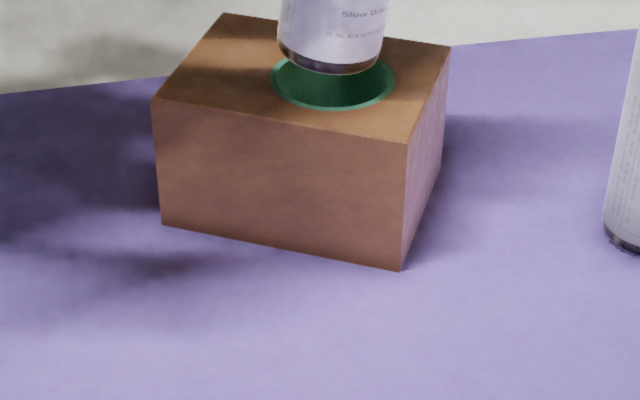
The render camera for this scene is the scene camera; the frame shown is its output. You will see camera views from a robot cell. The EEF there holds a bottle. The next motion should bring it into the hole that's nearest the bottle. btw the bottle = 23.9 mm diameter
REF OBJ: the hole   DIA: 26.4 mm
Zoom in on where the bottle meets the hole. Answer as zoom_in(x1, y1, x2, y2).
zoom_in(240, 0, 490, 250)
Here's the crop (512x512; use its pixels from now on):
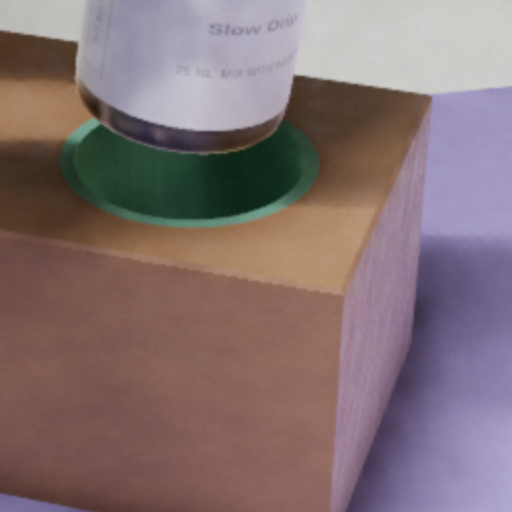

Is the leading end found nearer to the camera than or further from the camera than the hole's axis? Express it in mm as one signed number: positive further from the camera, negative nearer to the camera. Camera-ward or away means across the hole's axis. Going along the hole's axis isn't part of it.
-3.0

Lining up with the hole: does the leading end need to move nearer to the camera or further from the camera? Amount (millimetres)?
3.0 mm further
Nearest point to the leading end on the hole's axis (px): [190, 94]
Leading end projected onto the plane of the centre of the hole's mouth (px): [177, 172]
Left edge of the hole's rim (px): [74, 158]
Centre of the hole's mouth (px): [189, 159]
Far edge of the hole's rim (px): [189, 103]

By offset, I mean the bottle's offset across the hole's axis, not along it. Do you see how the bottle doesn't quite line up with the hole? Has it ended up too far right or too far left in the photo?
It's ended up too far left.

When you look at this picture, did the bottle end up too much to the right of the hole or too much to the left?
left
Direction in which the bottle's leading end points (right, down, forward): [-0.15, 0.80, 0.58]

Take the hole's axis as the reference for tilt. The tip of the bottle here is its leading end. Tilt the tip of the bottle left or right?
Right

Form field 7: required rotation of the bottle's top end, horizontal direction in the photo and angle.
Left, 8°
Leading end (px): [177, 107]
